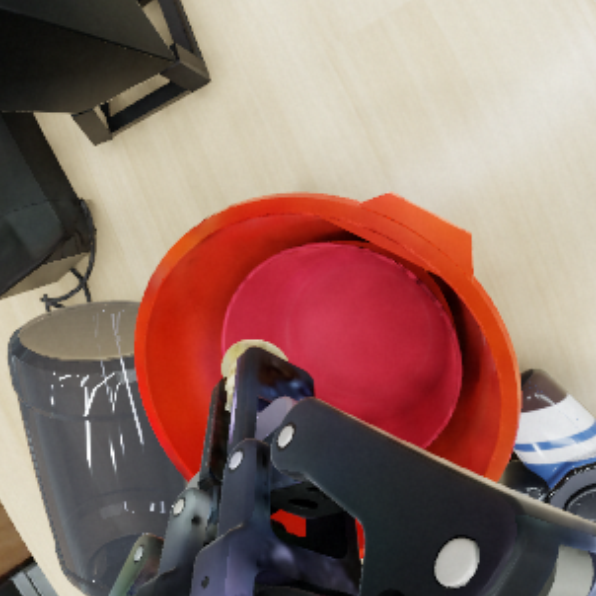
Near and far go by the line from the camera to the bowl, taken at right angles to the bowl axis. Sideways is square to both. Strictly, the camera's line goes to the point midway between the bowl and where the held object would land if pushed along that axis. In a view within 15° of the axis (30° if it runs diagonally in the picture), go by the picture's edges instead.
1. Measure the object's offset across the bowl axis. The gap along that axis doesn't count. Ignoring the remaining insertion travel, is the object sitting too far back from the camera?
No.
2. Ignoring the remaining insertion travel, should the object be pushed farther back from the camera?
Yes.
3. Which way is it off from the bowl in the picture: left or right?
Left
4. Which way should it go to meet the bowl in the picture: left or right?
Right
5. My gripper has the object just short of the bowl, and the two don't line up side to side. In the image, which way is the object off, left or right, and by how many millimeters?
Left, 18.7 mm
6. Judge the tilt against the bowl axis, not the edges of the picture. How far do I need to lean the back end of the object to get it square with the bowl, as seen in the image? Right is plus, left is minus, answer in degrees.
-15°
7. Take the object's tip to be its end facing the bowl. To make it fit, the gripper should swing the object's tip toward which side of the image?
Right
